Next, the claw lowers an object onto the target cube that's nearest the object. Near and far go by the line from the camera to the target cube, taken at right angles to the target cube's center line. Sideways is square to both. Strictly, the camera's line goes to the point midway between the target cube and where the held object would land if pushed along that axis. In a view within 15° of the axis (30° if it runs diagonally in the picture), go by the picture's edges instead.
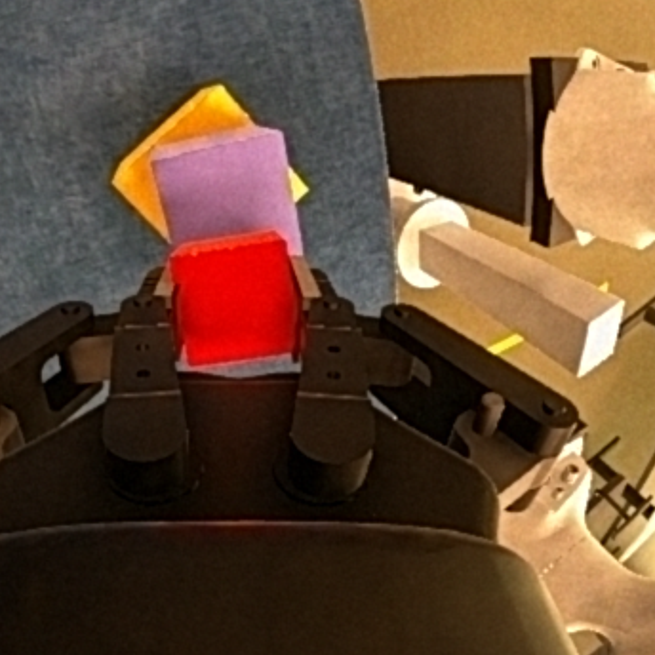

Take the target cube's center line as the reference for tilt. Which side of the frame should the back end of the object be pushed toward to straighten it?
Right

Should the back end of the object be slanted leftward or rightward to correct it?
It should be slanted rightward.

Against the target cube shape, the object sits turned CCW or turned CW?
CW

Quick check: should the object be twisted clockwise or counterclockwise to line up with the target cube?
counterclockwise

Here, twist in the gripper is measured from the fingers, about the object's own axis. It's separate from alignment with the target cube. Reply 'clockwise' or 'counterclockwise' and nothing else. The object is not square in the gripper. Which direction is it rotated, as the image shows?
counterclockwise

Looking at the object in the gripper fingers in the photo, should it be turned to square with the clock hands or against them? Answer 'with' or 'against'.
with

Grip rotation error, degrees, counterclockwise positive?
+9.3°

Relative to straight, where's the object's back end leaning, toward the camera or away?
It's leaning toward the camera.

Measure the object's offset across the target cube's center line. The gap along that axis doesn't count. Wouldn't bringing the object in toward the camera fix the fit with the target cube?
Yes

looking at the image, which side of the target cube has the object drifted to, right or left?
left
